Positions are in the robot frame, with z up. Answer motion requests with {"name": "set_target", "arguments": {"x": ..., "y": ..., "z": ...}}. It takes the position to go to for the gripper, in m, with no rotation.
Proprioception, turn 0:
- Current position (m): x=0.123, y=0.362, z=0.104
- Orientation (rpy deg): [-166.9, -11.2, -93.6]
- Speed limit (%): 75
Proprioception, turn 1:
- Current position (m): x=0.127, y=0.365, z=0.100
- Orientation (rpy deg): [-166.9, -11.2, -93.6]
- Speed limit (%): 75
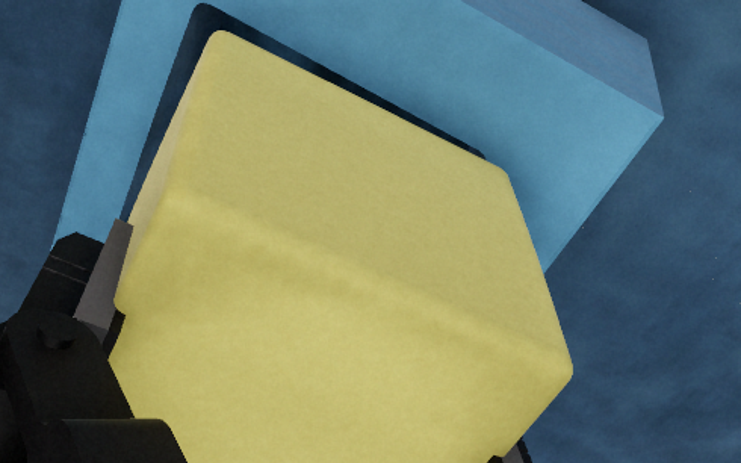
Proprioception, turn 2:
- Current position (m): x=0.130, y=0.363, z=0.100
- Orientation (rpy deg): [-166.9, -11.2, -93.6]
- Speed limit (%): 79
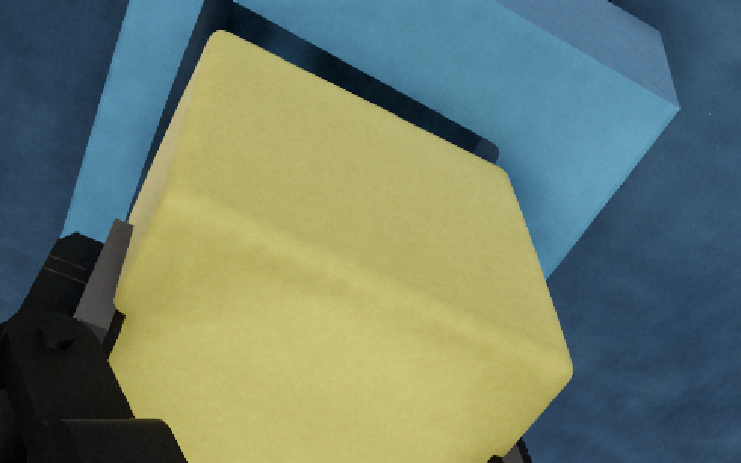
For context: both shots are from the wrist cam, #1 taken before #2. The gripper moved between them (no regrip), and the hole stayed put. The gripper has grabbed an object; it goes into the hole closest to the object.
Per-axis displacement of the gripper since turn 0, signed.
x=0.007, y=0.001, z=-0.004
